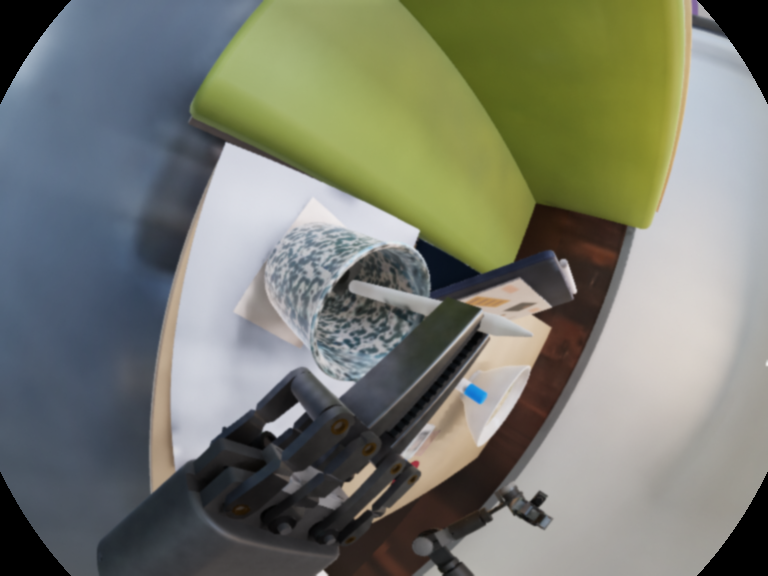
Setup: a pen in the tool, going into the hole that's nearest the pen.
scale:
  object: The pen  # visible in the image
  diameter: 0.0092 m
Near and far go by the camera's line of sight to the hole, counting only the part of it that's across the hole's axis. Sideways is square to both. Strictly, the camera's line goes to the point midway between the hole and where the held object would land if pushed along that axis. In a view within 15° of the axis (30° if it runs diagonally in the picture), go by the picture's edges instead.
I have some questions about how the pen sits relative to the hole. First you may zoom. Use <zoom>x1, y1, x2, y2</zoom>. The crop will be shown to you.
<zoom>300, 240, 400, 340</zoom>
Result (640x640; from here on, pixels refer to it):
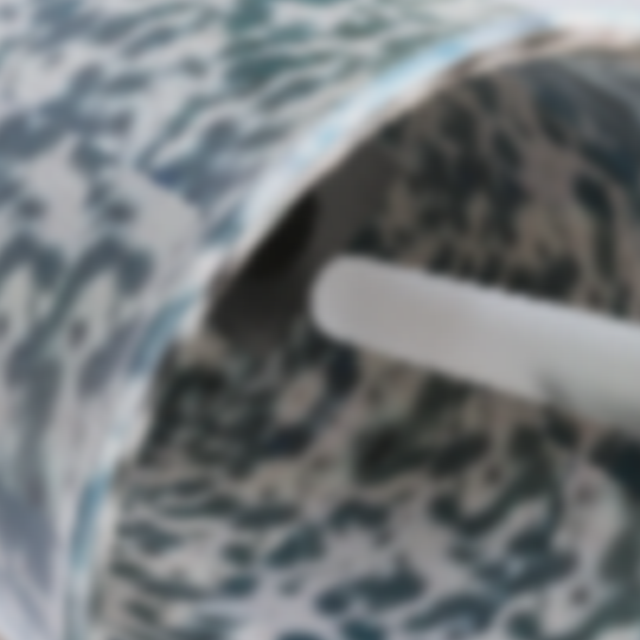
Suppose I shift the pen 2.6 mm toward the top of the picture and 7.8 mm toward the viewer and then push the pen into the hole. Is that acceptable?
Not yet. Swing the pen's rear end 9° toward the bottom of the picture and 9° away from the viewer, pivoting on its leading end. Then make that move, and slide it straight in.
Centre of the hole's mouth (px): (267, 224)
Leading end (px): (336, 294)
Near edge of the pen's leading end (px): (308, 278)
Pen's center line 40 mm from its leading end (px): (573, 360)
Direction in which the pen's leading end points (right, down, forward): [-0.64, -0.16, 0.75]
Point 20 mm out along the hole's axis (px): (375, 289)
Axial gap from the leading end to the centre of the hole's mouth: 7.0 mm
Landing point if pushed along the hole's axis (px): (300, 271)
